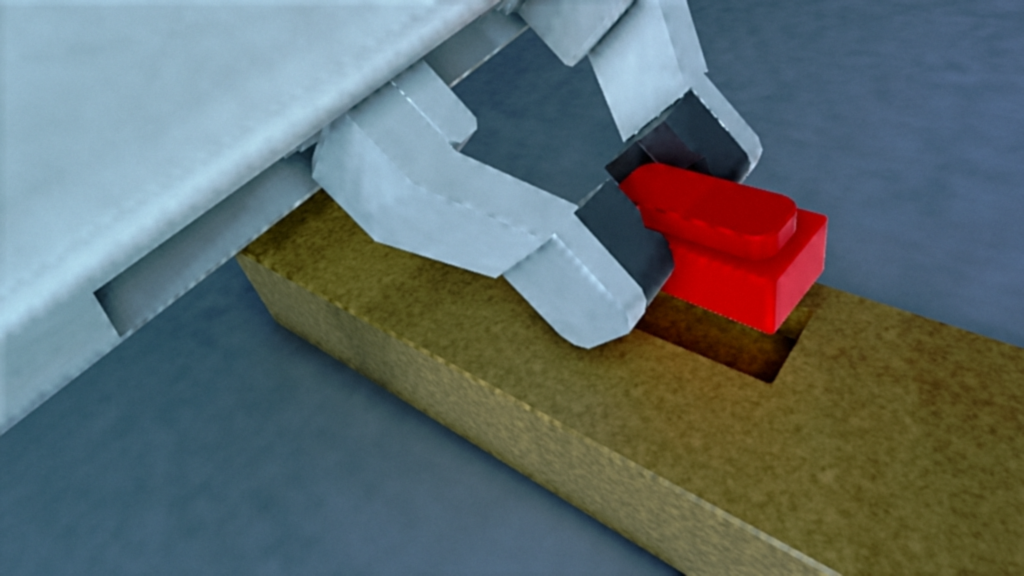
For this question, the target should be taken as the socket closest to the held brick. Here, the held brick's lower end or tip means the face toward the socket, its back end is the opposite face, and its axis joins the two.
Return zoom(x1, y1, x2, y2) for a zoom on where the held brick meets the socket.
zoom(450, 60, 930, 540)
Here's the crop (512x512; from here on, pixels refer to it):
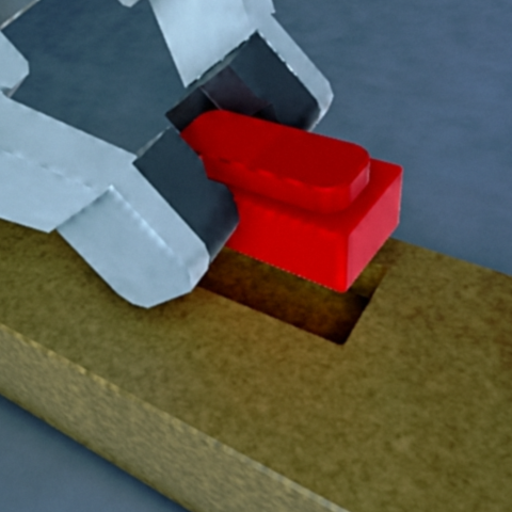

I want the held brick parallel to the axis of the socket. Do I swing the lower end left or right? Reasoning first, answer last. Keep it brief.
Lower end at x=271, y=220
10 mm back along its center line: x=267, y=168
If it were straight, that would be at x=273, y=169
The difference has a component of 5.4 px left
At about 7.33 px/mm, that's 5.4 / 7.33 = 0.7 mm
Its back end leans asin(0.7 / 10) = 4° that way, so its lower end points right
=> left

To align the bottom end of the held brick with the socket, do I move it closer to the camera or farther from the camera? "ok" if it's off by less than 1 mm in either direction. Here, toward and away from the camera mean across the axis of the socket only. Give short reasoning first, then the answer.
Lower end at x=271, y=220, socket at x=264, y=267
Gap along the axis ≈ 10.9 mm
Pushed straight in, it lands at x=269, y=269
Its miss has a component of 2.1 px closer to the camera
Scale that way ≈ 4.49 px/mm
Offset = 2.1 / 4.49 = 0.5 mm
=> ok

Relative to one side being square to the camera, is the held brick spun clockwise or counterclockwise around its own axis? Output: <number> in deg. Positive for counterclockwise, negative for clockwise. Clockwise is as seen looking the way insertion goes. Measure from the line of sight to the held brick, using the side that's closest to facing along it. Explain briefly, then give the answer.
Across its lower end, its midline runs from x=186, y=190 to x=373, y=256
Square to the camera, that would run from x=167, y=227 to x=384, y=213
So it's rolled about 34° clockwise
=> -34

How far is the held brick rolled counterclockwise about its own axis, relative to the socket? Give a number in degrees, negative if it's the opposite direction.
-5

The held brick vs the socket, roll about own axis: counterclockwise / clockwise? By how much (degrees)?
5 degrees clockwise

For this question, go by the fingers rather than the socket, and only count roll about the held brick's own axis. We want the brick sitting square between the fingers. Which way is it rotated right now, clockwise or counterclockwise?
Right now it's rotated clockwise, by 6°.

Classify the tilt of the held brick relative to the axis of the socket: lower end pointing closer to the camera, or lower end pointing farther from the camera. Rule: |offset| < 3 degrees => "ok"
ok
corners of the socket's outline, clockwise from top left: x=202, y=204, x=389, y=268, x=342, y=346, x=150, y=266
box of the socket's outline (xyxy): [150, 204, 389, 346]
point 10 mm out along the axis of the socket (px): x=266, y=222
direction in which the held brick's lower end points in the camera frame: [0.24, 0.72, 0.65]
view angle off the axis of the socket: 43 degrees
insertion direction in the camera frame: [0.17, 0.71, 0.69]
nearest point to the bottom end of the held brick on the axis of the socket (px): x=266, y=218
